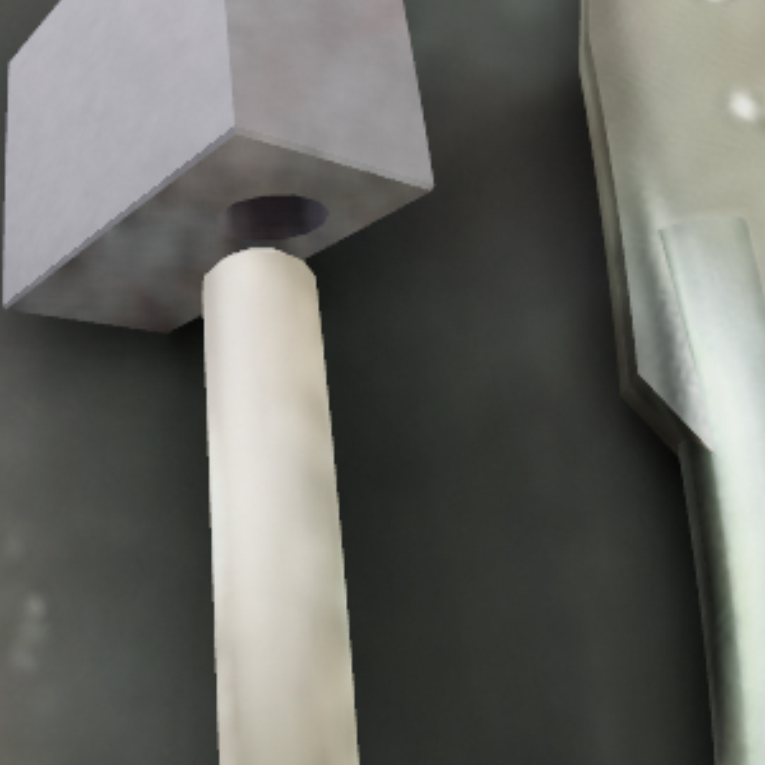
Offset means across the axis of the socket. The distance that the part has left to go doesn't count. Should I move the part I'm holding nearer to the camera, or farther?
I should move it farther.
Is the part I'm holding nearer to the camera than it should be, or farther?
It's nearer than it should be.
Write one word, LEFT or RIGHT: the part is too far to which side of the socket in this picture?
LEFT
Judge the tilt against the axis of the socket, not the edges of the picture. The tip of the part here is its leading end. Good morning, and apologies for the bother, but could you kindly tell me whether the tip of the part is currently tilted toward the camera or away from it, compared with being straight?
Away
